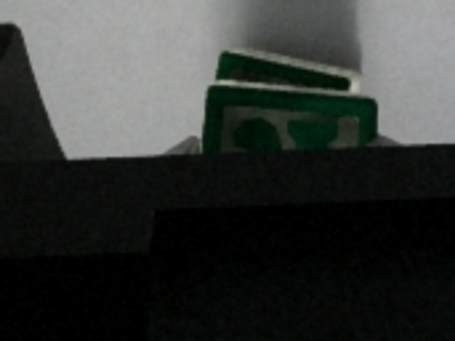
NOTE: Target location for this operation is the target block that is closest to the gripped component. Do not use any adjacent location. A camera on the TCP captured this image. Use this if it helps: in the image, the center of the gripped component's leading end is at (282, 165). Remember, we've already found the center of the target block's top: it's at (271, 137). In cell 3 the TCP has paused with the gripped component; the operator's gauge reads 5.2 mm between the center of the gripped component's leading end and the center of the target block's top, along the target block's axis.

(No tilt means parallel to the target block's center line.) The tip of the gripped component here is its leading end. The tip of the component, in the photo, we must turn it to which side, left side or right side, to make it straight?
right

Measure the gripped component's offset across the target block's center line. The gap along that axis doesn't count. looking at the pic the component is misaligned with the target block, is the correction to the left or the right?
to the left

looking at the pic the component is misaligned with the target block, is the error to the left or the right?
to the right

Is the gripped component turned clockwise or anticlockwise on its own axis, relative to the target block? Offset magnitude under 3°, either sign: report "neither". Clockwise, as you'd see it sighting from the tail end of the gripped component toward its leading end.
Anticlockwise

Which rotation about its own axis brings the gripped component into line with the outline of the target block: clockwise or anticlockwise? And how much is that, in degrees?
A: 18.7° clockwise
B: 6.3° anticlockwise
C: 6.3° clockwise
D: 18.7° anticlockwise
C

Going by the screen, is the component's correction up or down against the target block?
The correction is up on the screen.

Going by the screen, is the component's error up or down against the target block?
The error is down on the screen.

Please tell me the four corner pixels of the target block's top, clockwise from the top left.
(219, 49), (352, 77), (330, 235), (189, 198)

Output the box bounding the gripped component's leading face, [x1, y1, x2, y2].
[199, 79, 359, 258]

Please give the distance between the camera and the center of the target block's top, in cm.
18.3 cm

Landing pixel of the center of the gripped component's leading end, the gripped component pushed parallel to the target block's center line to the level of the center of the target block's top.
(286, 162)
